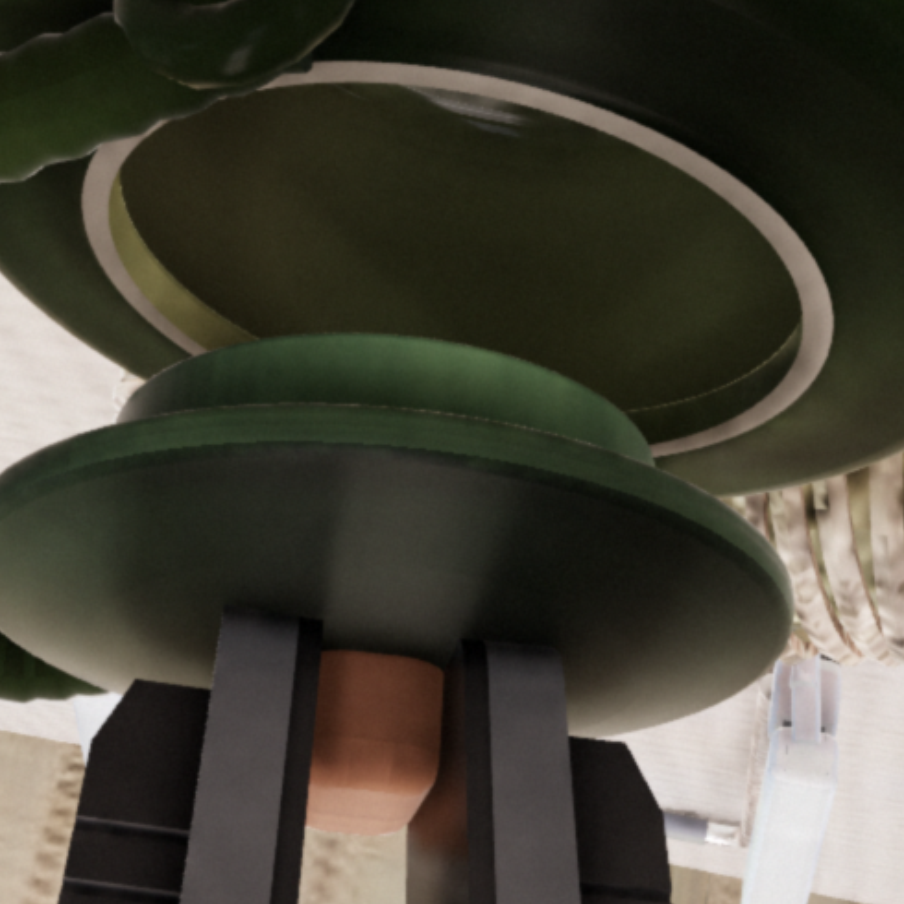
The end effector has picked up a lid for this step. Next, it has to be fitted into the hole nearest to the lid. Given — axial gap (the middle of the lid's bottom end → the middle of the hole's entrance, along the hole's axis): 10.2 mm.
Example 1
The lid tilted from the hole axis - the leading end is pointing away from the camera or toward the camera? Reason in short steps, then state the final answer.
If it were straight, the lid would be seen about 67° from end-on
It's seen about 65° from end-on
Its rear end leans 67 - 65 = 2° toward the camera, so its leading end points away from the camera
Answer: Away

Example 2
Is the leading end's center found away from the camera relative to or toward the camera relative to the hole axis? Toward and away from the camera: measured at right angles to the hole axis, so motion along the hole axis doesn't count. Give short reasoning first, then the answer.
Leading end at [381, 465], hole at [444, 299]
Gap along the axis ≈ 10.2 mm
Pushed straight in, it lands at [407, 352]
Its miss has a component of 59.4 px away from the camera
Scale that way ≈ 5.95 px/mm
Offset = 59.4 / 5.95 = 10.0 mm
Answer: Away
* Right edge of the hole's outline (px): [788, 376]
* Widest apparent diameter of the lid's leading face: 542 px
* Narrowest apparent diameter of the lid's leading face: 235 px
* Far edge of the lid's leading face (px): [362, 566]
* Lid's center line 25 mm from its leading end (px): [357, 784]
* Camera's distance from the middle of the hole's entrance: 12.6 cm
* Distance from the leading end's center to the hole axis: 10.1 mm
